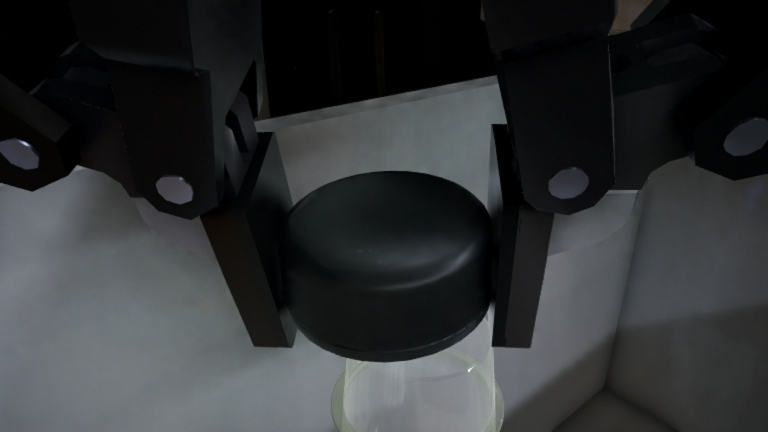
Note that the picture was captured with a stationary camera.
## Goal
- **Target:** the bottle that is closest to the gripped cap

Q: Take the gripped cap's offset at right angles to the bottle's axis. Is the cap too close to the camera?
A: Yes.

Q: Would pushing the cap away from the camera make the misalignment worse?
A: No

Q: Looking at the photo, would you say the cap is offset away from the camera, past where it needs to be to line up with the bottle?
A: No

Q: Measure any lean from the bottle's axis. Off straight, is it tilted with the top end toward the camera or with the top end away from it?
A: Top toward

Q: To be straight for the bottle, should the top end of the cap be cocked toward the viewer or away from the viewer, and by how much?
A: Away from the viewer, 7.1°

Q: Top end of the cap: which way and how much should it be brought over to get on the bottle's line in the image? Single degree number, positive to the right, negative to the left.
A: 2.8°

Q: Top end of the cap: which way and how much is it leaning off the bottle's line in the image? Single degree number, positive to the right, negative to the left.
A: -2.8°

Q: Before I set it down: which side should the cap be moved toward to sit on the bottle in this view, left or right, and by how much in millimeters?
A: Right, 6.4 millimeters

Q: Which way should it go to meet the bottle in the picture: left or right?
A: Right
